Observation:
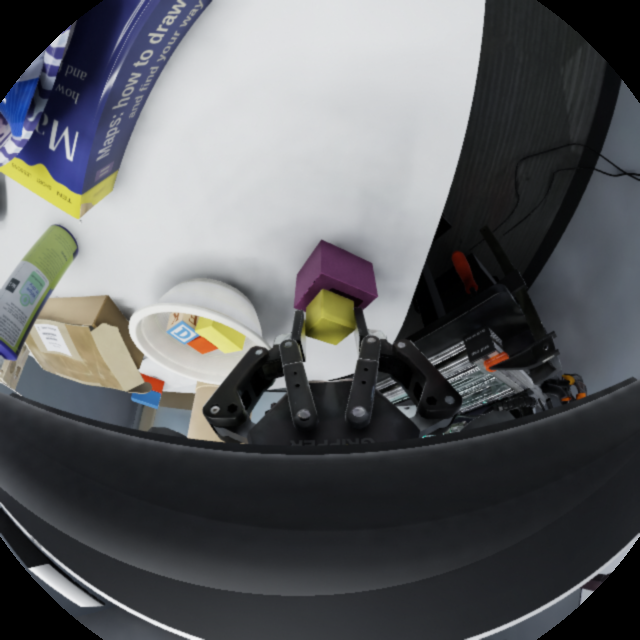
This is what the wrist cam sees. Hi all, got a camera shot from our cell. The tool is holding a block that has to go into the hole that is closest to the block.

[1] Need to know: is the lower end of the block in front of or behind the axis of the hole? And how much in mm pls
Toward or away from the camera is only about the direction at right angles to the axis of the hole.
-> 3.2 mm in front
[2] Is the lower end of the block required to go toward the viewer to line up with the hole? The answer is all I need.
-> No
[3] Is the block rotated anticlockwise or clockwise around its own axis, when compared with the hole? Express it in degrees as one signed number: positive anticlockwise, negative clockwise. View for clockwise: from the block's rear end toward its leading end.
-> -1
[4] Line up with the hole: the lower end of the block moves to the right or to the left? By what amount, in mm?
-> 7.0 mm right
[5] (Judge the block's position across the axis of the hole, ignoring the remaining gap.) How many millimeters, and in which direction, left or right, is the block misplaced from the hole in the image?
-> 7.0 mm, left
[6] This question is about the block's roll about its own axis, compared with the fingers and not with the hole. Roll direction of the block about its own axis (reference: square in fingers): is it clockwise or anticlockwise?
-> Clockwise
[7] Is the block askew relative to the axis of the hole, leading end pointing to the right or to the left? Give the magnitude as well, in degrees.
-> 1° right
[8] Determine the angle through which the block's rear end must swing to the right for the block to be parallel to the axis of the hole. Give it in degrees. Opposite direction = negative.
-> +1
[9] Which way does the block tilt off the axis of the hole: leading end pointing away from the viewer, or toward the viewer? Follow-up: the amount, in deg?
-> 0°
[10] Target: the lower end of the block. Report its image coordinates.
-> (329,303)
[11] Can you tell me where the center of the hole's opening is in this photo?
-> (338,304)
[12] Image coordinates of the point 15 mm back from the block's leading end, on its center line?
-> (329,319)
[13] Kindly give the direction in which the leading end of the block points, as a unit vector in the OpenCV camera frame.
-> [0.02, -0.81, 0.58]
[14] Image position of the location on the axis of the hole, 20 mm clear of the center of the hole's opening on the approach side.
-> (339,324)
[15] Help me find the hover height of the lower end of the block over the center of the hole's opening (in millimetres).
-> 1.4
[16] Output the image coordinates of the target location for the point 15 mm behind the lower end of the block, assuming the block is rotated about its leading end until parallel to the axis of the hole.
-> (329,318)
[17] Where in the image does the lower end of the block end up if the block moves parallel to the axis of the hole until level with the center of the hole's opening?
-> (329,302)
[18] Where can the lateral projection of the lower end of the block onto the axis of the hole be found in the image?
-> (338,306)
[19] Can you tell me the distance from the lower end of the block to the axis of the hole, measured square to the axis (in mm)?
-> 7.7
